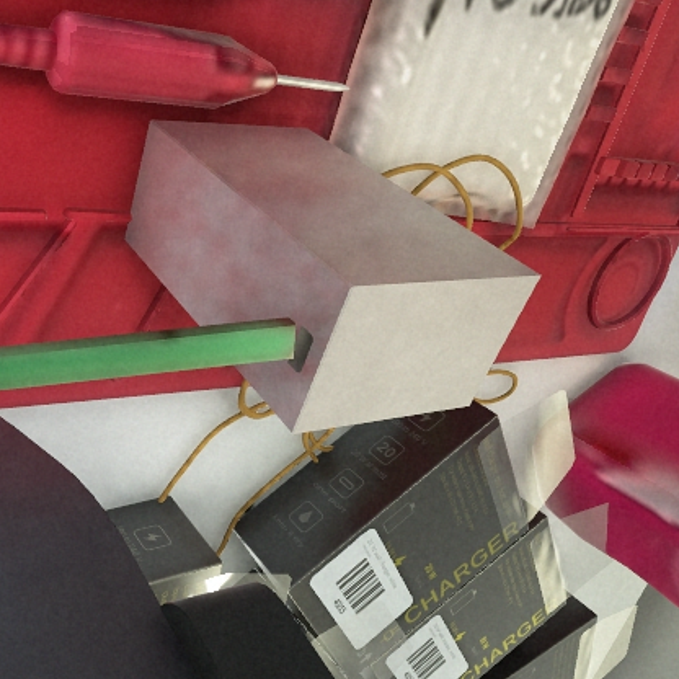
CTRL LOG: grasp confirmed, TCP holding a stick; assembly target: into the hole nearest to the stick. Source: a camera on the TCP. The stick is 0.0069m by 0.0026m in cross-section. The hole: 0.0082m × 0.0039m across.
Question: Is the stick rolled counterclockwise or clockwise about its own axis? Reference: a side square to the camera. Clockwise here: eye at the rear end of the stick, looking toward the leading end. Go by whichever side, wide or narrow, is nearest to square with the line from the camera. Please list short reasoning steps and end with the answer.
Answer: Across its leading end, its midline runs from (290, 355) to (300, 324)
Square to the camera, that would run from (297, 358) to (293, 322)
So it's rolled about 33° clockwise
Answer: clockwise

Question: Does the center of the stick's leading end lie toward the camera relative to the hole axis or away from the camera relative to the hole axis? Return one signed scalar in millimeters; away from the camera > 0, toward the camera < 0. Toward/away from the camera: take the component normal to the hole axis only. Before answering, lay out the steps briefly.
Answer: Leading end at (295, 340), hole at (300, 350)
Gap along the axis ≈ 5.3 mm
Pushed straight in, it lands at (320, 337)
Its miss has a component of 20.5 px toward the camera
Scale that way ≈ 3.77 px/mm
Offset = 20.5 / 3.77 = 5.4 mm
Answer: -5.4

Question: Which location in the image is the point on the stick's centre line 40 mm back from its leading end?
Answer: (74, 362)

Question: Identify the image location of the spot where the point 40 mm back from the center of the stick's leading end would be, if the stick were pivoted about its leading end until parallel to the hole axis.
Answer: (74, 361)

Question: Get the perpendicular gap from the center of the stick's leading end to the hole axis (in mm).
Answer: 5.7 mm
